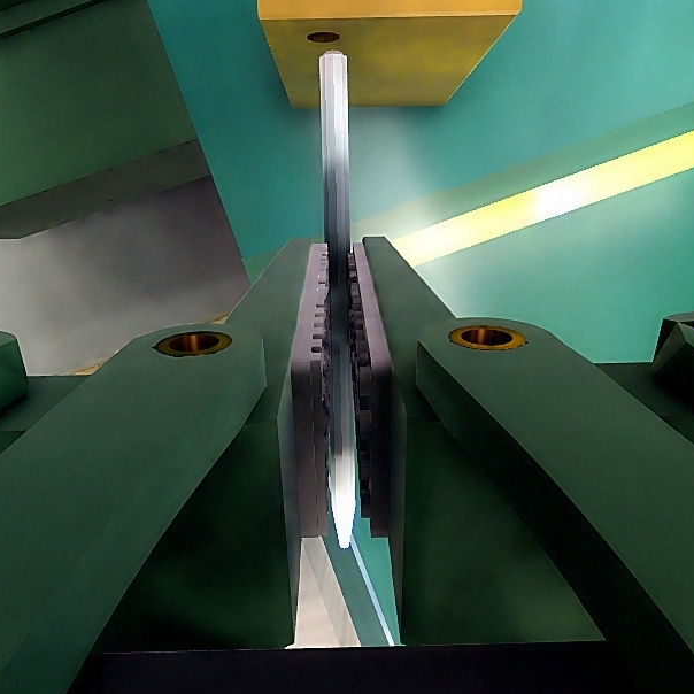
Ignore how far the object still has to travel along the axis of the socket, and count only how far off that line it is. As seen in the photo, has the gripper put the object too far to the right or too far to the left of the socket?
It has put it too far to the right.
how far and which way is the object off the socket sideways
2 mm right
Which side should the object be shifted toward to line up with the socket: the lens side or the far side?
the far side
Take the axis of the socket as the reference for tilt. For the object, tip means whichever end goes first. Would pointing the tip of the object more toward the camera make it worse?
No
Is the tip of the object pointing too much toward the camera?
No
